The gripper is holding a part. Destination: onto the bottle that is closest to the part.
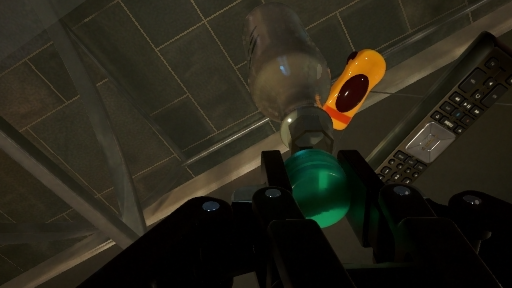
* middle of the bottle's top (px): (312, 147)
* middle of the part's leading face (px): (309, 177)
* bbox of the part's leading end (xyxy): [277, 148, 342, 205]
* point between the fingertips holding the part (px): (307, 171)
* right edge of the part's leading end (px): (341, 167)
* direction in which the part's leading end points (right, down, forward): [-0.05, -0.44, 0.90]
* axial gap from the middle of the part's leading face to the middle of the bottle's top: 2.96 cm
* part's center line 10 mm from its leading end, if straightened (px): (314, 194)
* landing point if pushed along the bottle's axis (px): (297, 137)
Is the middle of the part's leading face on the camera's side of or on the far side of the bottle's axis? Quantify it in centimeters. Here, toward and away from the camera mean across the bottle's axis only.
0.81 cm to the camera's side
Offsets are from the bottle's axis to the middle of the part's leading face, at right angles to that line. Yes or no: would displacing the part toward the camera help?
No
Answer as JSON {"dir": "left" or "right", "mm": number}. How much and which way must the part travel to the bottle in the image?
{"dir": "right", "mm": 4.7}
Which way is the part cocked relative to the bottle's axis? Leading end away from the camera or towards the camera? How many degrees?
8° away
